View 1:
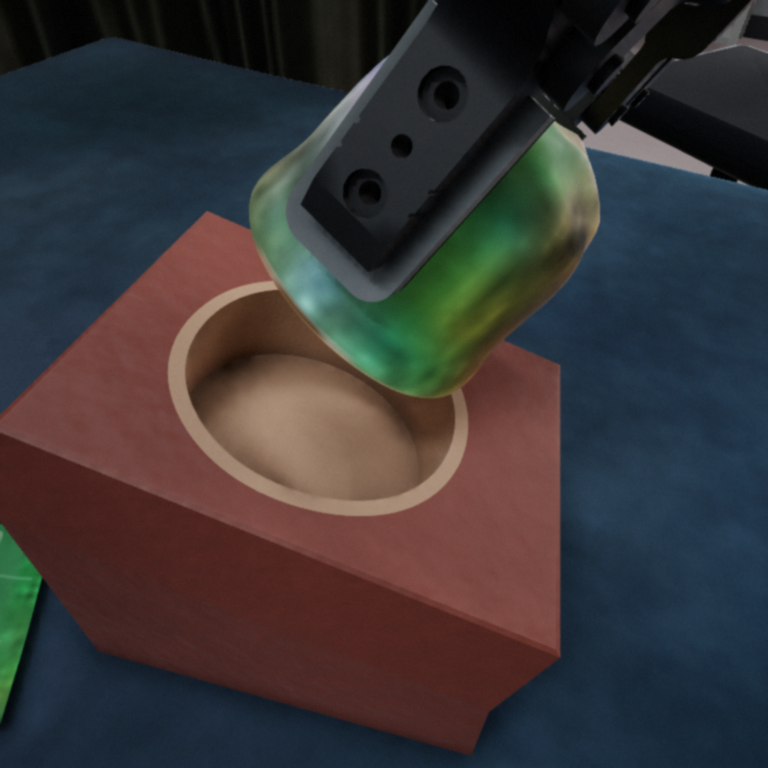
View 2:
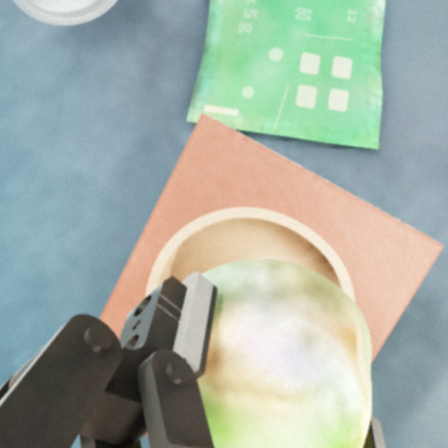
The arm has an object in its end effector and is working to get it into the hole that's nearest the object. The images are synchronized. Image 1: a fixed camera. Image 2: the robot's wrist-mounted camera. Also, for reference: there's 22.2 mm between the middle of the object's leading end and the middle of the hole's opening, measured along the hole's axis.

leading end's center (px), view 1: (360, 288)
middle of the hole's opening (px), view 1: (328, 380)
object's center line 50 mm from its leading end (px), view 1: (542, 109)
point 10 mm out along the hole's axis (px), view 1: (341, 350)
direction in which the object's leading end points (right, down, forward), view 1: [-0.67, 0.58, 0.46]
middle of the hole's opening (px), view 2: (248, 310)
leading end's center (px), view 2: (266, 336)
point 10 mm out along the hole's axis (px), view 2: (247, 318)
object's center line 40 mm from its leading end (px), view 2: (256, 438)
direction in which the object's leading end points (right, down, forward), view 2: [0.09, -0.57, 0.82]
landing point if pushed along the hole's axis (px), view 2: (268, 317)
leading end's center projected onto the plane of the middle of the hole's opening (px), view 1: (331, 360)

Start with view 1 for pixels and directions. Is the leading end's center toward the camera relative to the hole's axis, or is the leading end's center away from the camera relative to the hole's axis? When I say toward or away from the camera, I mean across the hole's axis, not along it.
away

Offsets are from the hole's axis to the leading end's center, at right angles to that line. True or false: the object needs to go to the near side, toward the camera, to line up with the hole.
True

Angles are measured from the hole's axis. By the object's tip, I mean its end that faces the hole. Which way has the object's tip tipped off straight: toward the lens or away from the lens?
Toward the lens, by 9°.

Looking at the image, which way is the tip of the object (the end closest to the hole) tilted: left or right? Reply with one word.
left
